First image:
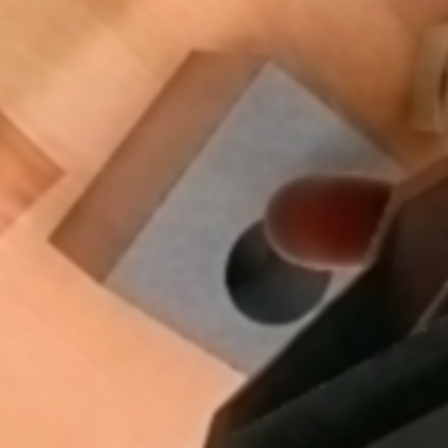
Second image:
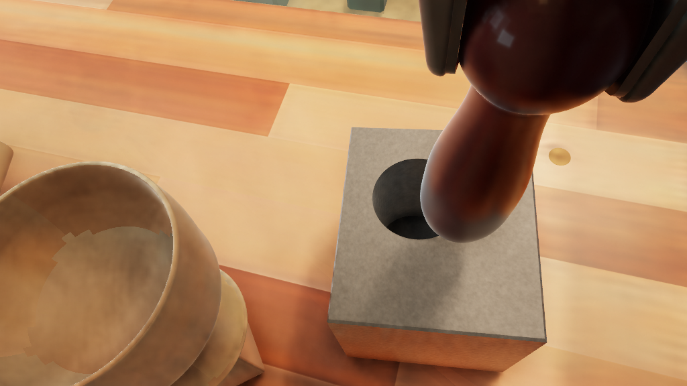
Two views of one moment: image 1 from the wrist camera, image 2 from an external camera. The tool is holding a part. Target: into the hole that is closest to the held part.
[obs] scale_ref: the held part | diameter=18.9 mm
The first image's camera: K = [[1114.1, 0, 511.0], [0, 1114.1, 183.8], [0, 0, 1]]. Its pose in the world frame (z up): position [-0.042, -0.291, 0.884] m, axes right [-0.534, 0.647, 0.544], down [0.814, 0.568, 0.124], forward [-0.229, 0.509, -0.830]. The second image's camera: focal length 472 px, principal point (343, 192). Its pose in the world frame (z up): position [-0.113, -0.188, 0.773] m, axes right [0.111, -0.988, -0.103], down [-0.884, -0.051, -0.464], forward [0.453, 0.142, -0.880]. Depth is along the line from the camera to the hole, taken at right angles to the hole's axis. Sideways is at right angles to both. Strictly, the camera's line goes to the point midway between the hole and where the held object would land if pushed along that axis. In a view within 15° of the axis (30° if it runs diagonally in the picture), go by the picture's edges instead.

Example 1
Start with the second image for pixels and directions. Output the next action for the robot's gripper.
Tilt the part's rear end 2 deg left and 8 deg farther from the camera, pivoting on its leading end. Shift the part 10.4 mm left and 8.6 mm farther from the camera. Then slide it straight in.
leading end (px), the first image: (301, 220)
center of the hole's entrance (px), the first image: (280, 270)
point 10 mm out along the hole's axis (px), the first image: (298, 279)
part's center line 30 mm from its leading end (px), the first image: (376, 222)
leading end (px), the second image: (459, 207)
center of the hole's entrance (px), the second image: (417, 197)
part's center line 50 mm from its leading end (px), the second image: (513, 92)
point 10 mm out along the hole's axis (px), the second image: (419, 178)
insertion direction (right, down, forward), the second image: [0.10, 0.46, 0.88]
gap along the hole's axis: 15.0 mm
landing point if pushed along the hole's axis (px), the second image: (453, 232)
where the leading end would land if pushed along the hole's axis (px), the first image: (274, 209)
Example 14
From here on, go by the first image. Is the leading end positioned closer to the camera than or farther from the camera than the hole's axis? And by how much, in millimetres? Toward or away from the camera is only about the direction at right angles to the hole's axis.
closer, 7.4 mm
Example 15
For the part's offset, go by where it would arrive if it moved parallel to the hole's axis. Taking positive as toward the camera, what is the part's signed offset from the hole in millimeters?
+7.4 mm
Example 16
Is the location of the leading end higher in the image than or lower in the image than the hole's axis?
higher
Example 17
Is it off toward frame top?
Yes
